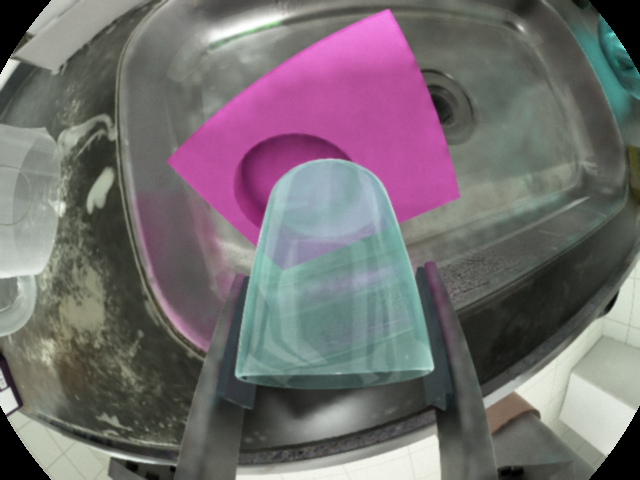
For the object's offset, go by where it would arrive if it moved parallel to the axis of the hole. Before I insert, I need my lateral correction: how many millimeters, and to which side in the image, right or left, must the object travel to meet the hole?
14 mm, left

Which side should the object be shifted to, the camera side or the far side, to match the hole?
The camera side, 1 mm.

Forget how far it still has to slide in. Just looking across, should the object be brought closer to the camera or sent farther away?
closer

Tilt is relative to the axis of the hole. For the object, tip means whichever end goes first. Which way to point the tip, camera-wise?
Away from the camera.

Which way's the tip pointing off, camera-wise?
Toward the camera.

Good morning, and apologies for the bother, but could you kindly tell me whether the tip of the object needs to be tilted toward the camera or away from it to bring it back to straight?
Away
